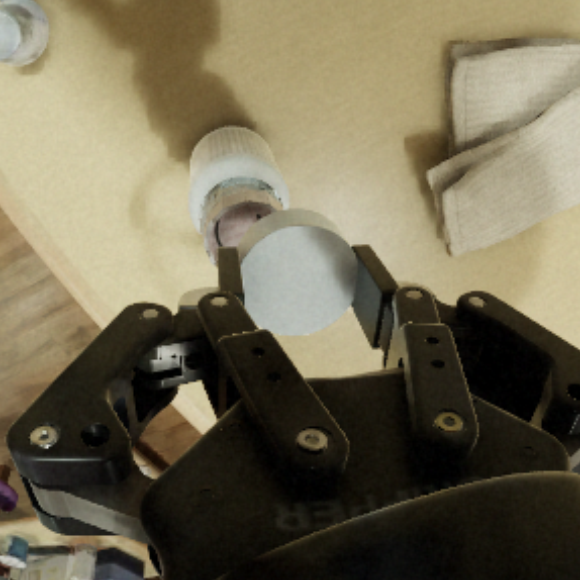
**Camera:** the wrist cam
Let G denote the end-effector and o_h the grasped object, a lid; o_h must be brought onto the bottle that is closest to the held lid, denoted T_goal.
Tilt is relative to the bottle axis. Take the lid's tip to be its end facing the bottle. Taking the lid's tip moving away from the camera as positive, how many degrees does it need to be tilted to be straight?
-7°
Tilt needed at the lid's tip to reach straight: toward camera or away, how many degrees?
Toward, 7°
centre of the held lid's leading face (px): [292, 263]
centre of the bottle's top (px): [248, 241]
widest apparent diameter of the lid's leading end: 116 px
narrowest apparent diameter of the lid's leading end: 103 px
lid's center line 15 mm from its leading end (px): [298, 281]
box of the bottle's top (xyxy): [203, 200, 292, 278]
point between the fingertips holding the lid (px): [293, 269]
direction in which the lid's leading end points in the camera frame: [-0.02, -0.35, 0.94]
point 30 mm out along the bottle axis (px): [256, 280]
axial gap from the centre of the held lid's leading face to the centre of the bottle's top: 26.0 mm
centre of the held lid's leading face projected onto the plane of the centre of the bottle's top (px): [281, 231]
